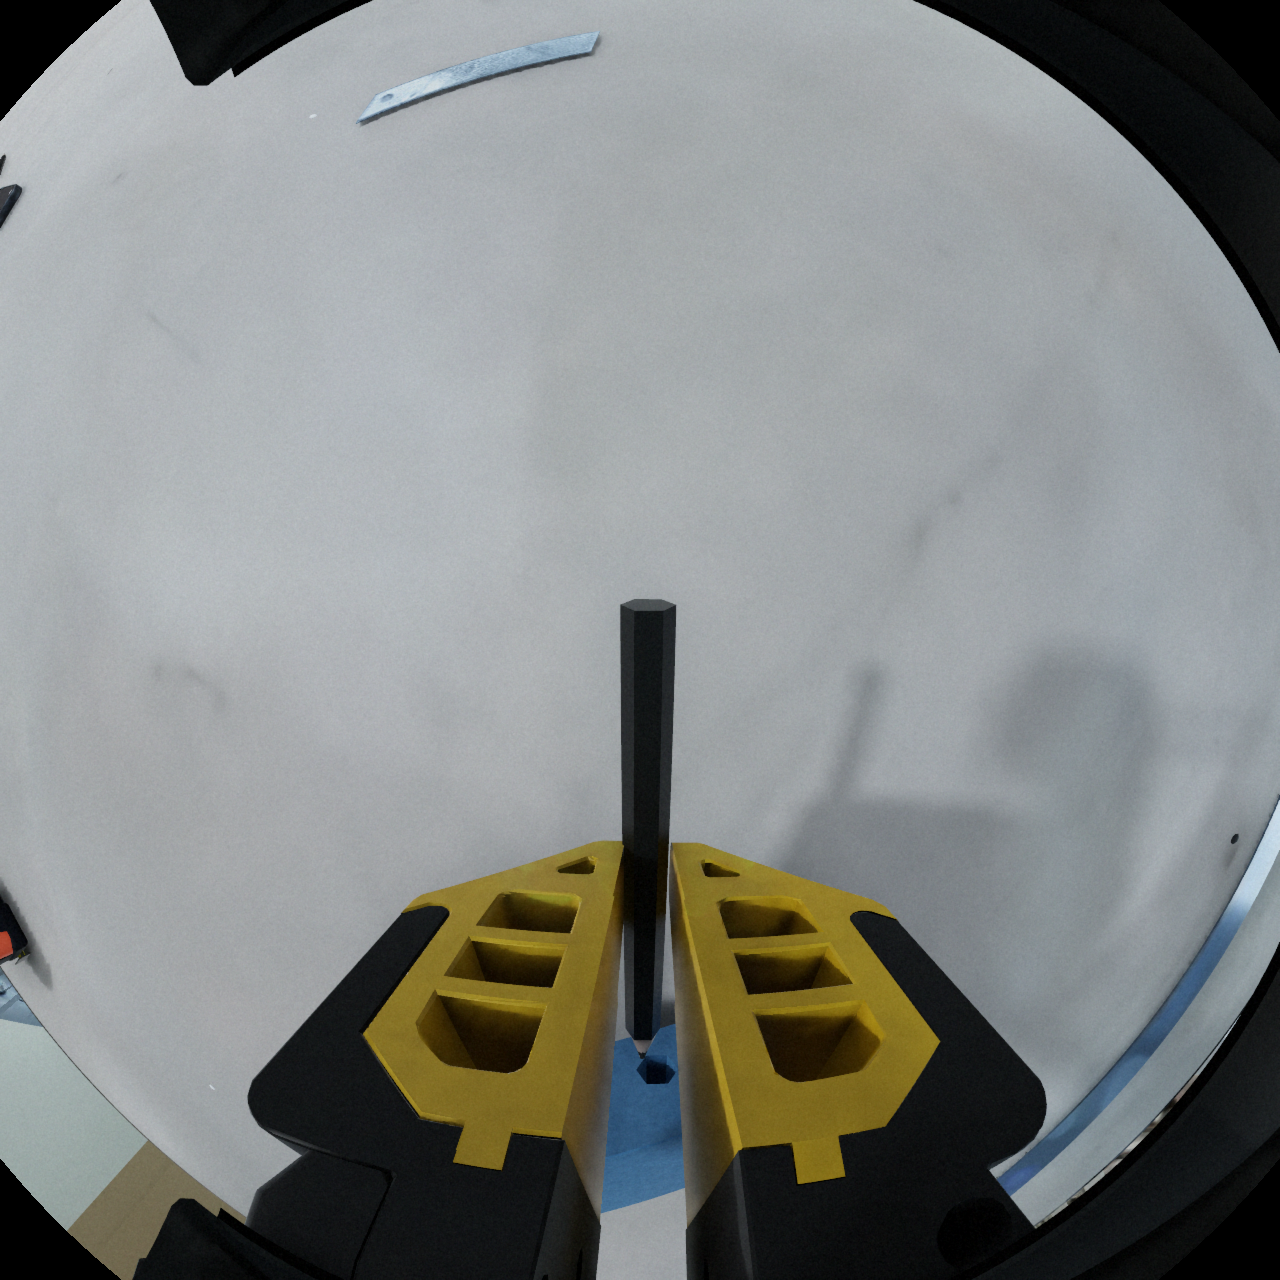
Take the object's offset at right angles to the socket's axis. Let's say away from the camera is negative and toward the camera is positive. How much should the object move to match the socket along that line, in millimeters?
-2.3 mm

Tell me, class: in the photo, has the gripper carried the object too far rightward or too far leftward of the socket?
It has carried it too far leftward.

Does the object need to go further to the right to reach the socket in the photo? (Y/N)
Y

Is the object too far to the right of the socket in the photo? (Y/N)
N
